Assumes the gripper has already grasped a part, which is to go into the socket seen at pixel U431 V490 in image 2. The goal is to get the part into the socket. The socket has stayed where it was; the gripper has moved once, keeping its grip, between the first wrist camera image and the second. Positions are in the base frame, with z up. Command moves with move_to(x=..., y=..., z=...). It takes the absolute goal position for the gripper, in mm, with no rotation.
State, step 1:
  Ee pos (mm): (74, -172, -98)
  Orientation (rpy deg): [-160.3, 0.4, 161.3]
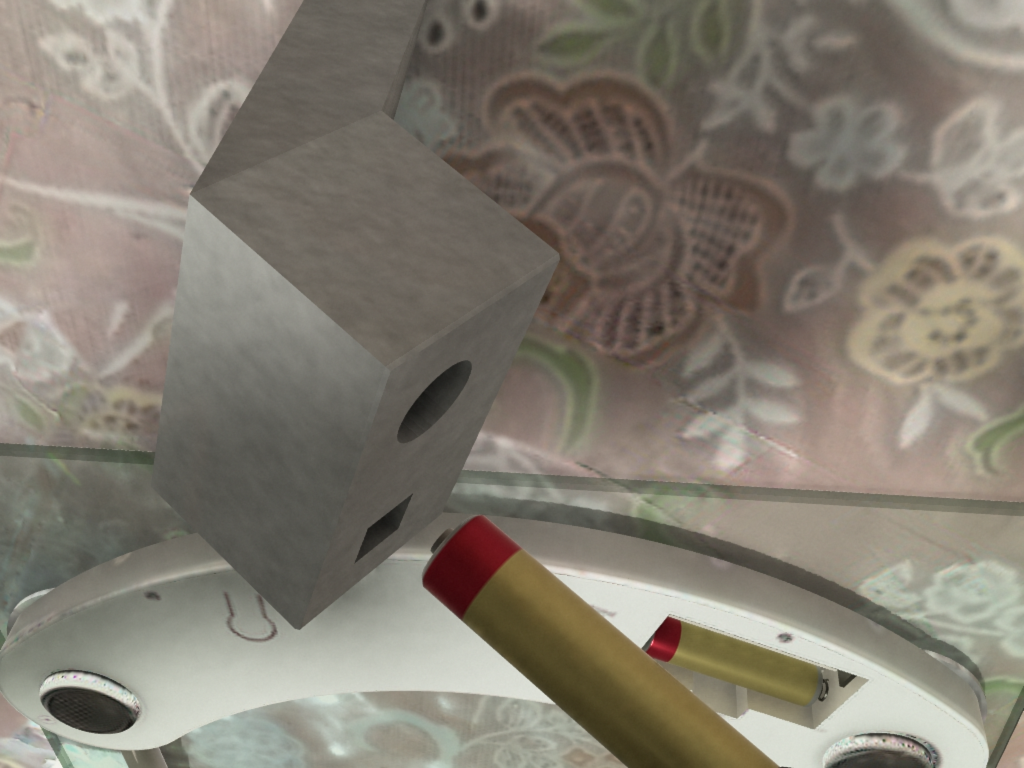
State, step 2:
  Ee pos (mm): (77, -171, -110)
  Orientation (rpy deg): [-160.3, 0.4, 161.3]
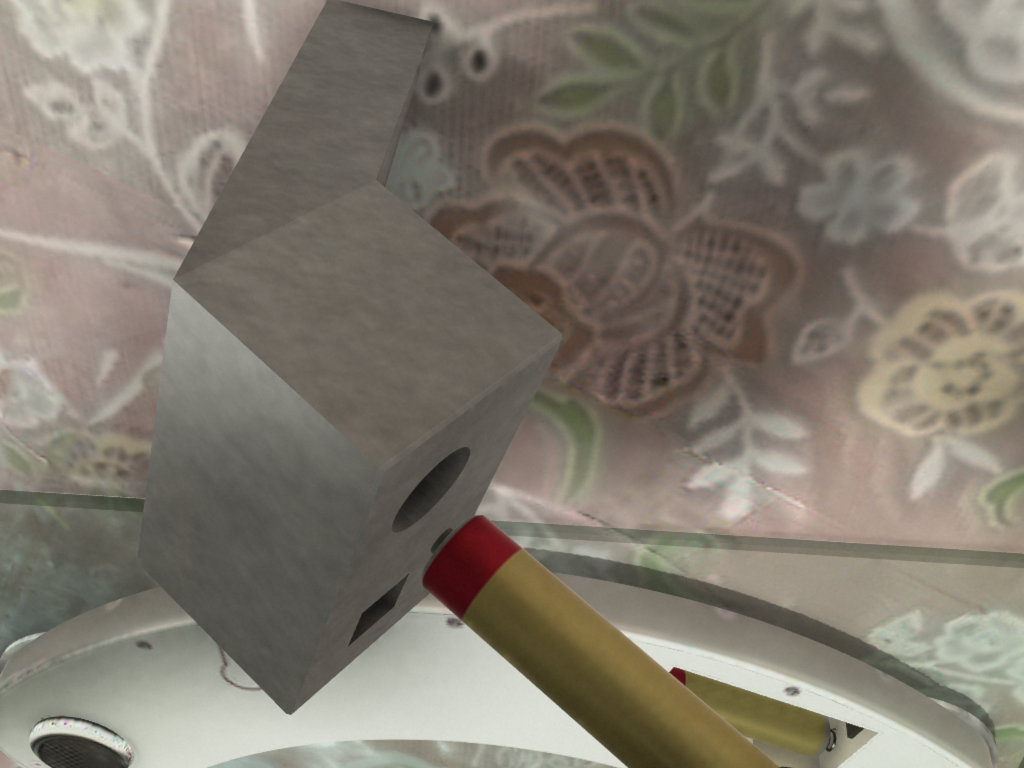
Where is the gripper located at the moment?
(77, -171, -110)

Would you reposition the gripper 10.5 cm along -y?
move_to(x=77, y=-276, z=-110)

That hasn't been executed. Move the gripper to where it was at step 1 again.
move_to(x=74, y=-172, z=-98)
